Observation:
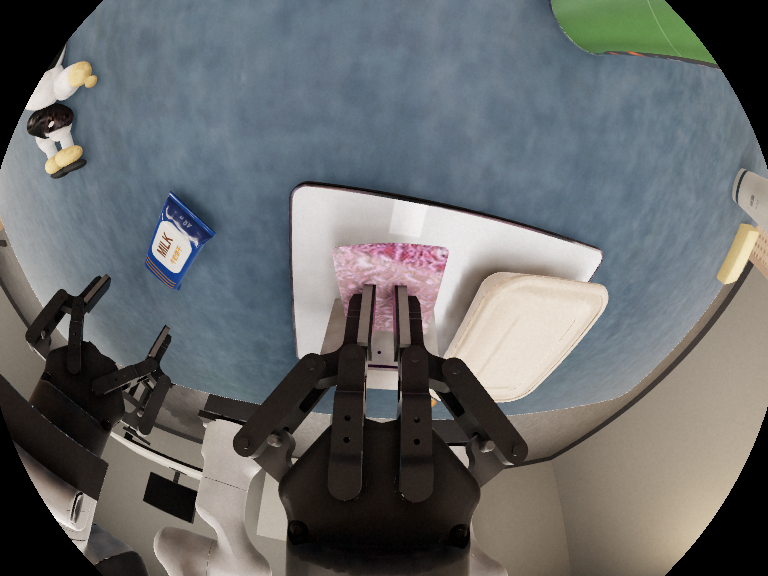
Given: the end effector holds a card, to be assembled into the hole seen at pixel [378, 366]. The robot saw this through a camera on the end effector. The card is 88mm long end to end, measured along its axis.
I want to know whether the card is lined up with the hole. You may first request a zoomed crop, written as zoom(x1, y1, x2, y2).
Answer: zoom(240, 160, 520, 440)
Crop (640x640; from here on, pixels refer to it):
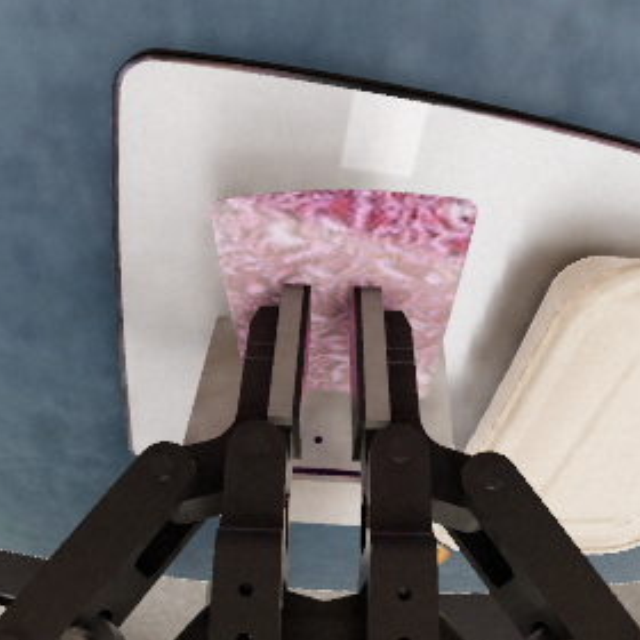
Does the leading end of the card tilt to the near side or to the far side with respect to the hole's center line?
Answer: Far side
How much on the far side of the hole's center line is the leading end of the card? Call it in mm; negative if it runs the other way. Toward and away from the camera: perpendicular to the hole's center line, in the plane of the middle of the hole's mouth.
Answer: 16
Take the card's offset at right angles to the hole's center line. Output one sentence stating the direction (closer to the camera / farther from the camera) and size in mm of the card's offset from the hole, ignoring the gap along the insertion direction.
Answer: The card is 16 mm farther from the camera.
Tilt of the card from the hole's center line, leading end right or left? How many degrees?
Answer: 0°
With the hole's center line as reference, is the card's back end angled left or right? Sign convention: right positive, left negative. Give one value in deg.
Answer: 0
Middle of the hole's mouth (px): (315,471)
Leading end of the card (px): (337,392)
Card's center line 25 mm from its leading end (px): (339,351)
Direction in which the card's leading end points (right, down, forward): [-0.01, 0.60, 0.80]
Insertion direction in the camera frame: [-0.02, 0.77, 0.64]
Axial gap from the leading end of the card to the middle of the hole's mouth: 21 mm
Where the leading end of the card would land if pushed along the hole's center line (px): (335,432)
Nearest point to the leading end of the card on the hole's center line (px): (315,432)
